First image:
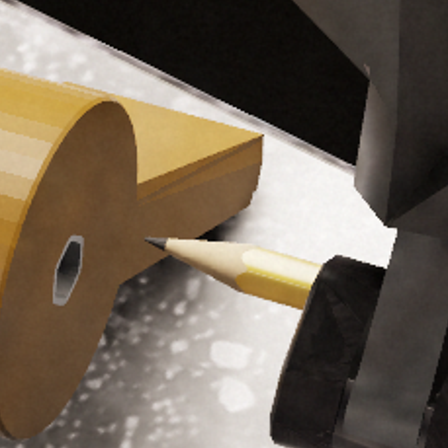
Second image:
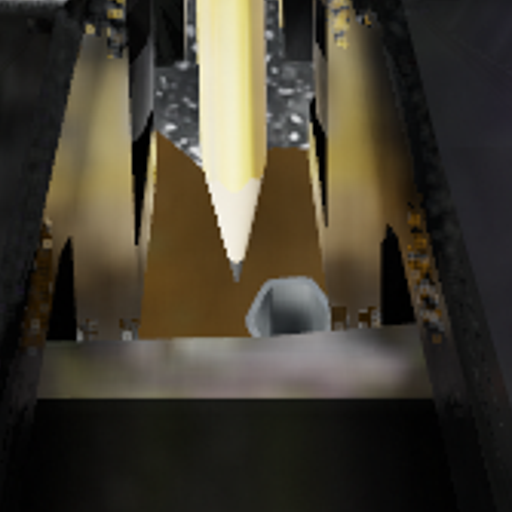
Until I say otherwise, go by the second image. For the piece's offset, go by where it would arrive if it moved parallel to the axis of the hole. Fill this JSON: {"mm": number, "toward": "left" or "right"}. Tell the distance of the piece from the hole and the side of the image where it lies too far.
{"mm": 6.3, "toward": "left"}

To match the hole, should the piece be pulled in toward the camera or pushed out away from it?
Pushed out

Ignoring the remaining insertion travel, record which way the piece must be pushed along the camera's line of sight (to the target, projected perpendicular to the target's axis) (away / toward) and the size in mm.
Away, 3.4 mm
